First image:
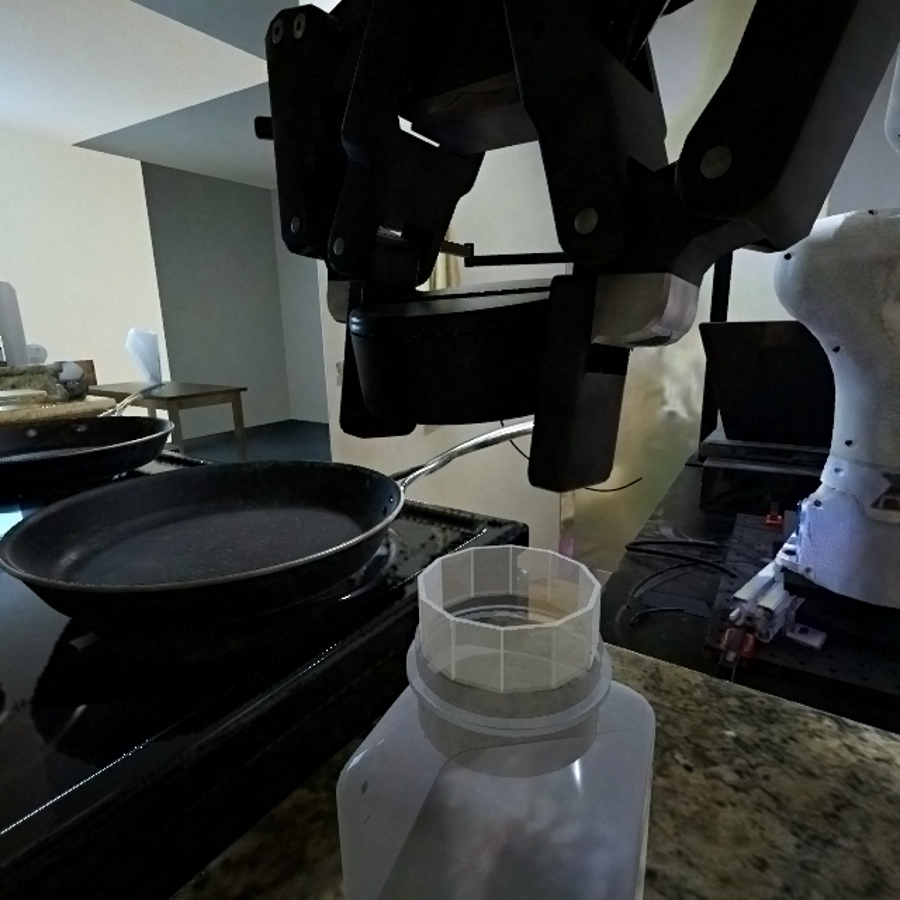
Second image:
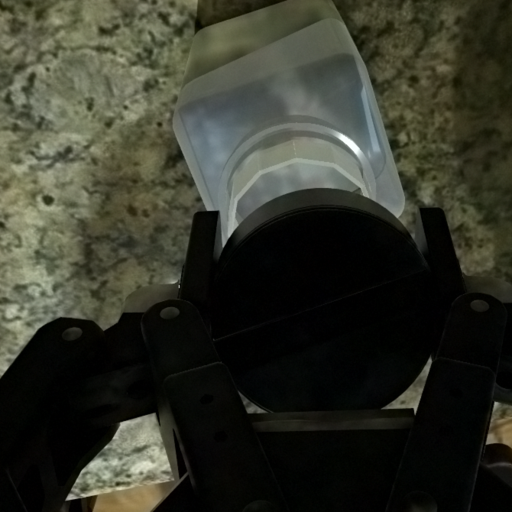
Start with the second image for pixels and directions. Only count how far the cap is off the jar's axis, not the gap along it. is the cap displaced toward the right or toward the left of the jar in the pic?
toward the right

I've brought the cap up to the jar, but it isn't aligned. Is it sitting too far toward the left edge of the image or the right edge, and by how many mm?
The right edge, 2.2 mm

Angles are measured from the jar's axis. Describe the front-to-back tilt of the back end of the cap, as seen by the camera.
Leaning toward the camera

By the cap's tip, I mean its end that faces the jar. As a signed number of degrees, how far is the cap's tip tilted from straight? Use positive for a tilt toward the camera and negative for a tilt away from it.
-10°

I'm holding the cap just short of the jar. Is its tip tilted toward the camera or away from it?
Away from the camera.

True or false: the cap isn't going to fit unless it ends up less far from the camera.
False

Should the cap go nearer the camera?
No

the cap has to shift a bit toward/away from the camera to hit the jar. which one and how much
away, 8.5 mm
